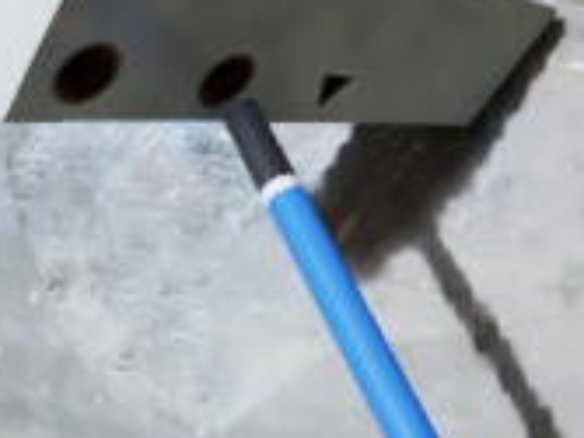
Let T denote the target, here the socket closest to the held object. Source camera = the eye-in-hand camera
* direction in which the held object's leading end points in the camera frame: [-0.42, -0.78, 0.47]

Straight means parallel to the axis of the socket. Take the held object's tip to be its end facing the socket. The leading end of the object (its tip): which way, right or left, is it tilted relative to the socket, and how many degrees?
Right, 11°

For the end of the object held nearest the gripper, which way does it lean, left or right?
left
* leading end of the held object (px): [237, 106]
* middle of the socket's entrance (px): [226, 81]

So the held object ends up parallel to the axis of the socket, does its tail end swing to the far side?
yes

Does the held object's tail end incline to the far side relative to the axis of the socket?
no

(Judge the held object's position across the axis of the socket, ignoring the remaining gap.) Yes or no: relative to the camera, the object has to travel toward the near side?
Yes

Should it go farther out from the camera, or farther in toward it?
Farther in toward the camera, 6.0 mm.
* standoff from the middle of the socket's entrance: 2.0 mm
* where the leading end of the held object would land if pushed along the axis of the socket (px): [231, 99]
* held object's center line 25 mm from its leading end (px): [291, 210]
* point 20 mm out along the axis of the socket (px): [290, 154]
